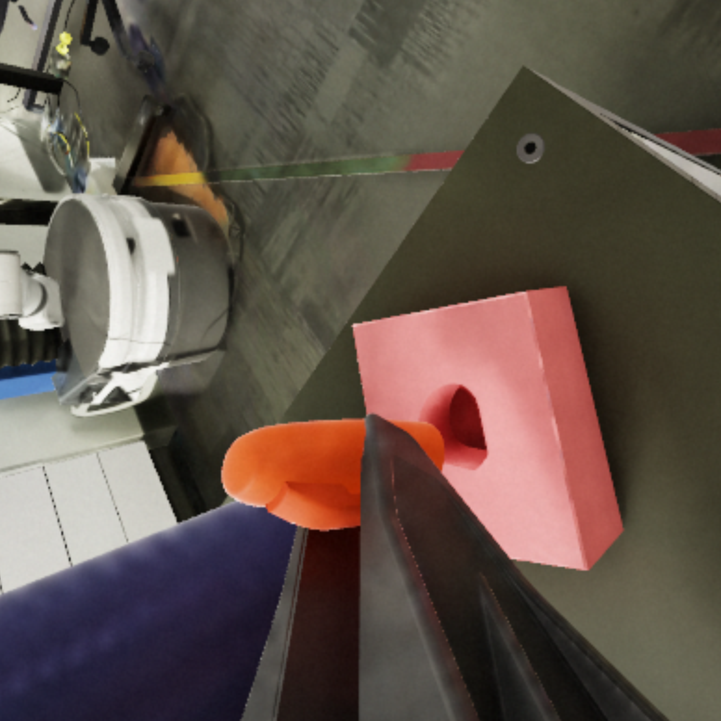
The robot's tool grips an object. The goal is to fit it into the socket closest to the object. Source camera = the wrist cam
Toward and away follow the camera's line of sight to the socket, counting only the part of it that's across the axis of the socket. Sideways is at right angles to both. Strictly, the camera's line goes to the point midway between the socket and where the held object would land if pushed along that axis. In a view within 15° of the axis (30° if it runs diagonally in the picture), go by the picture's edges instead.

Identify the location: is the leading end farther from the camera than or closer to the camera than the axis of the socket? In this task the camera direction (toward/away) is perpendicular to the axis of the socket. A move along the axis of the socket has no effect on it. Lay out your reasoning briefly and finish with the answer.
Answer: Leading end at (415, 467), socket at (450, 426)
Gap along the axis ≈ 22.1 mm
Pushed straight in, it lands at (463, 443)
Its miss has a component of 5.1 px closer to the camera
Scale that way ≈ 2.86 px/mm
Offset = 5.1 / 2.86 = 1.8 mm
Final answer: closer
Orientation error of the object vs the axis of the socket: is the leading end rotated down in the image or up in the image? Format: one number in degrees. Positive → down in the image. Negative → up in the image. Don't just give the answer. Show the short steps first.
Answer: Leading end at (415, 467)
50 mm back along its center line: (240, 469)
If it were straight, that would be at (245, 549)
The difference has a component of 75.3 px up in the image
At about 5.86 px/mm, that's 75.3 / 5.86 = 12.8 mm
Its rear end leans asin(12.8 / 50) = 15° that way, so its leading end points down in the image
Final answer: +15
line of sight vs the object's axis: 41°
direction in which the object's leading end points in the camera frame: [0.71, 0.27, 0.65]
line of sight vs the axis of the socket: 37°
